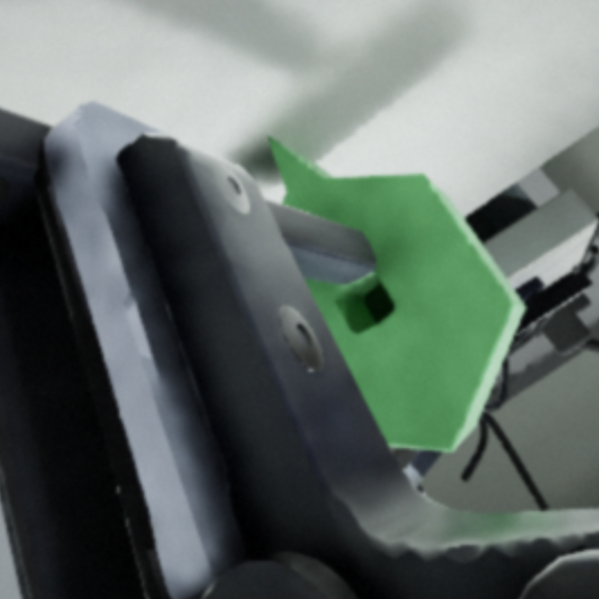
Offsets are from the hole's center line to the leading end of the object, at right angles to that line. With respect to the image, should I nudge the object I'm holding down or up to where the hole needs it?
down

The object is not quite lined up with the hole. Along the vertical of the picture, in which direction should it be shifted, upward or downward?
Downward

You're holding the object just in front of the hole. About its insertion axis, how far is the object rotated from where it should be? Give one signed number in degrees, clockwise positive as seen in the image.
+6°

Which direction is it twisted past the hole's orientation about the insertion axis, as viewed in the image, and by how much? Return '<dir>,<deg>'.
clockwise,6

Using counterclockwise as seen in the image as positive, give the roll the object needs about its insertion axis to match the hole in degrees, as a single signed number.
6

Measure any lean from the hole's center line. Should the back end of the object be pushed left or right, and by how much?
Right, 7°

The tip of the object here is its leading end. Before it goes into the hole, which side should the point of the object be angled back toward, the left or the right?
It should be angled back toward the left.

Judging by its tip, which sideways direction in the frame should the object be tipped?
Left

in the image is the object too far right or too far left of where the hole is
too far right

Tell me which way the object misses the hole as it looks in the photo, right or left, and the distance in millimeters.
Right, 1 millimeter

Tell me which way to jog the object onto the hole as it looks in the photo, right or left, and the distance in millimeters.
Left, 1 millimeter

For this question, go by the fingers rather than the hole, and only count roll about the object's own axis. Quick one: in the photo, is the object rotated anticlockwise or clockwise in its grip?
It's rotated clockwise in its grip.

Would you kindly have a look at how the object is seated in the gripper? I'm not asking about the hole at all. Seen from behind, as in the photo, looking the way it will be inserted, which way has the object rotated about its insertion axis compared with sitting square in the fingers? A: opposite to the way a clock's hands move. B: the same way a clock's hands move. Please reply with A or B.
B

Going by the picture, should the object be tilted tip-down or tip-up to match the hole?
tip-up

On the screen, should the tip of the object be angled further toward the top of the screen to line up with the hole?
Yes
